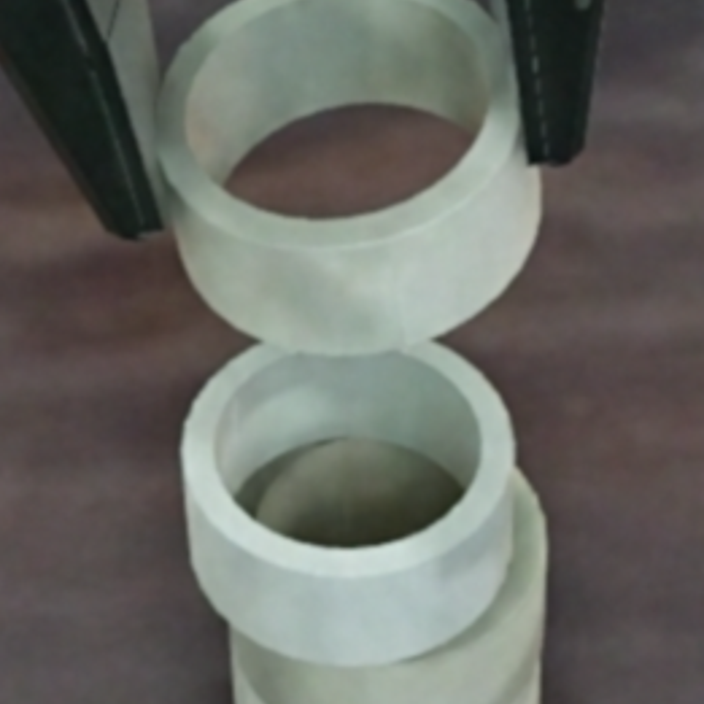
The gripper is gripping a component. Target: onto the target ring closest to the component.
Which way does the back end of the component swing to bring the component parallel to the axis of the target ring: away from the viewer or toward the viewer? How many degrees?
Away, 4.6 deg

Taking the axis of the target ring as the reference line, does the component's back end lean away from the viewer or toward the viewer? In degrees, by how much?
Toward, 4.6 deg

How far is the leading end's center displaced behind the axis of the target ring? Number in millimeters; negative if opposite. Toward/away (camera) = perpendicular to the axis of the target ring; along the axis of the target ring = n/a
-1.6

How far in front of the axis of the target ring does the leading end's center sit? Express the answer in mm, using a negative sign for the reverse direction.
1.6

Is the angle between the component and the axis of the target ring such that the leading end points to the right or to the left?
Right

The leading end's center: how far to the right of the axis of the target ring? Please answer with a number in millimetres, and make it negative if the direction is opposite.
1.1

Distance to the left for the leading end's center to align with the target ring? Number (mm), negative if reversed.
1.1

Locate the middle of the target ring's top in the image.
(346, 443)

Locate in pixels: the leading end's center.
(358, 212)

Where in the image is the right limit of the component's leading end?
(541, 194)

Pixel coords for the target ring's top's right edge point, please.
(514, 439)

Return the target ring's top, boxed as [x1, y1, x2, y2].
[181, 320, 512, 576]

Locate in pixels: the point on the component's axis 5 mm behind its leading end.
(347, 157)

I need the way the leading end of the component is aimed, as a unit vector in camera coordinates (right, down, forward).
[0.19, 0.66, 0.73]

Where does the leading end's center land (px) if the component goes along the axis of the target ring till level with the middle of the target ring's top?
(365, 463)

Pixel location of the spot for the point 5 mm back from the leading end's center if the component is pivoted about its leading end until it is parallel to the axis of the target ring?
(356, 151)

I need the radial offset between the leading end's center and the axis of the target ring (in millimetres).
2.0 mm
